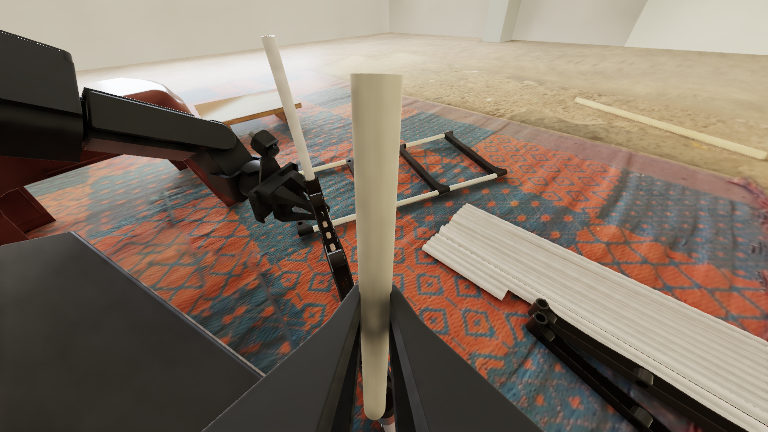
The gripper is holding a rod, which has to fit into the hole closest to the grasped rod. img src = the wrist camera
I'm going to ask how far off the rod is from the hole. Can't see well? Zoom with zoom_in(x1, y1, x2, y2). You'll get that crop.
zoom_in(330, 332, 430, 432)
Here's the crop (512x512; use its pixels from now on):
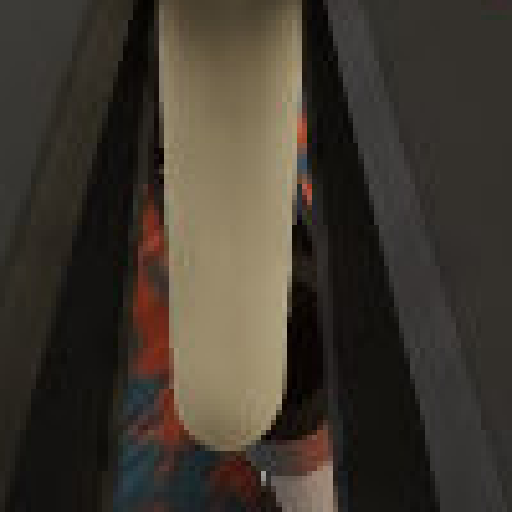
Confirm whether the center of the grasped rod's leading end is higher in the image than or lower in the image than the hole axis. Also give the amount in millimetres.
4.5 mm lower
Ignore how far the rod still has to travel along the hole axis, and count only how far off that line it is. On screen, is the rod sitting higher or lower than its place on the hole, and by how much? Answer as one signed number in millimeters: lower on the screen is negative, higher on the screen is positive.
-4.5 mm
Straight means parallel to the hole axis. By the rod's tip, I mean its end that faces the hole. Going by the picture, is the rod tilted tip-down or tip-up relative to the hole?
tip-down
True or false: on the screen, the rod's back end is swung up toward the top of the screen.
True
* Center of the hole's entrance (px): [279, 341]
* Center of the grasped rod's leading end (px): [228, 382]
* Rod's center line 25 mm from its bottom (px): [229, 276]
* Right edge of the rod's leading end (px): [283, 383]
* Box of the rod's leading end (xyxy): [173, 319, 283, 451]
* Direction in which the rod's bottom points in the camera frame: [-0.02, 0.87, 0.49]
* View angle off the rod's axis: 21°
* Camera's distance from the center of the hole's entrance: 19.1 cm
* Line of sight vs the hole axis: 10°
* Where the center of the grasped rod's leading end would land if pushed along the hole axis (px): [230, 387]
